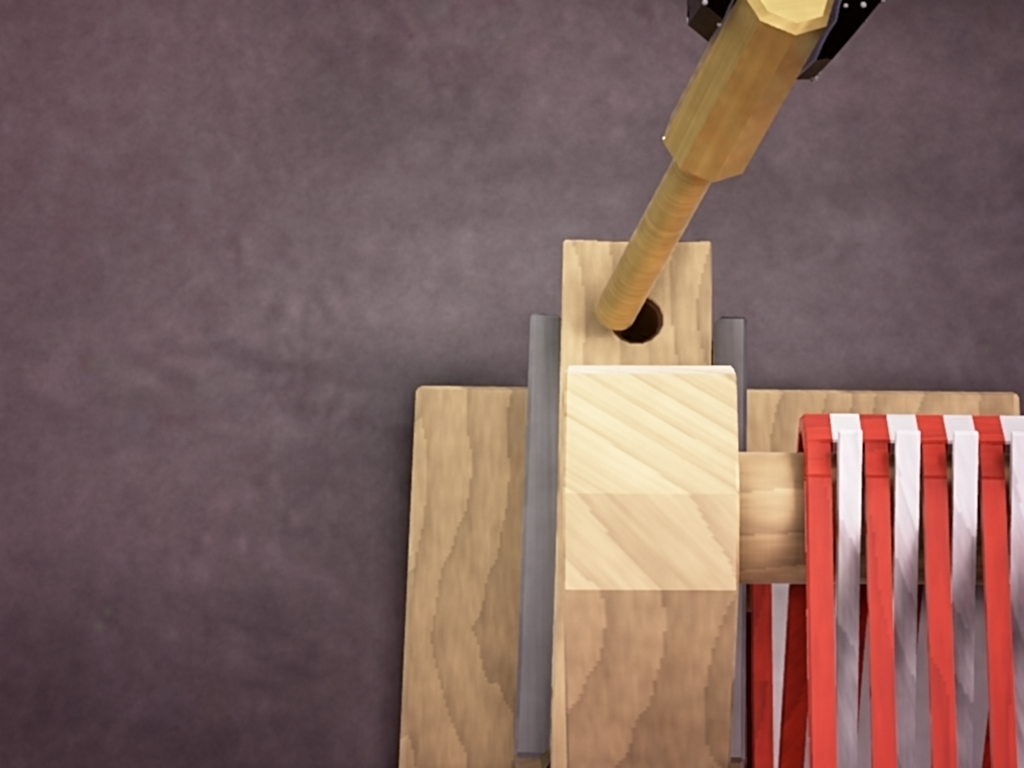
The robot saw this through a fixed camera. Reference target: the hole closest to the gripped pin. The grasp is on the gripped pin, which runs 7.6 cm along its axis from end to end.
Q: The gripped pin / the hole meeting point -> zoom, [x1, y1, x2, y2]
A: [490, 200, 700, 410]
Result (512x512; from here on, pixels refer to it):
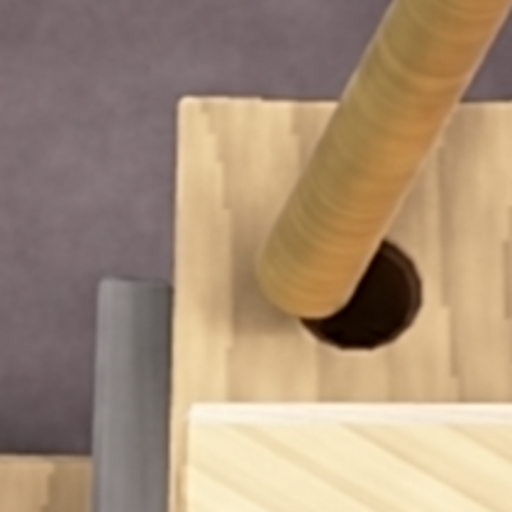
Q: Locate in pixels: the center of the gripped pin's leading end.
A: (296, 287)
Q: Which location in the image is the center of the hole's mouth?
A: (357, 291)
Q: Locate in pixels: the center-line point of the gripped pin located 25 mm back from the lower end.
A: (426, 49)
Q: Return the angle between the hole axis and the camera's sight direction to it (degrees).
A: 26°
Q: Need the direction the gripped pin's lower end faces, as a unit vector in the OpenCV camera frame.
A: [-0.27, 0.52, 0.81]
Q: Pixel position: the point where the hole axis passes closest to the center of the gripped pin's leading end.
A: (357, 260)
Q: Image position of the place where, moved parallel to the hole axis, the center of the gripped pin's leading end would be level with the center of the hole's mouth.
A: (297, 317)
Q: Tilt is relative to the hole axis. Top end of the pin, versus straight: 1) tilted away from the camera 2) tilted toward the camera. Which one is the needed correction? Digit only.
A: 2
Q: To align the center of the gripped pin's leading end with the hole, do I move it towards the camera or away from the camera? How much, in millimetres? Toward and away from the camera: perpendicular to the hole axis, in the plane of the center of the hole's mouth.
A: Away, 1.7 mm
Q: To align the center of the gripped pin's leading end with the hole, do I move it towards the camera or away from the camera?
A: Away
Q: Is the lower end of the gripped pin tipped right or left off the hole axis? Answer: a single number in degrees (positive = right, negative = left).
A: -18
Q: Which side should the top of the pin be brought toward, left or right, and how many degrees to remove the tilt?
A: Left, 18°
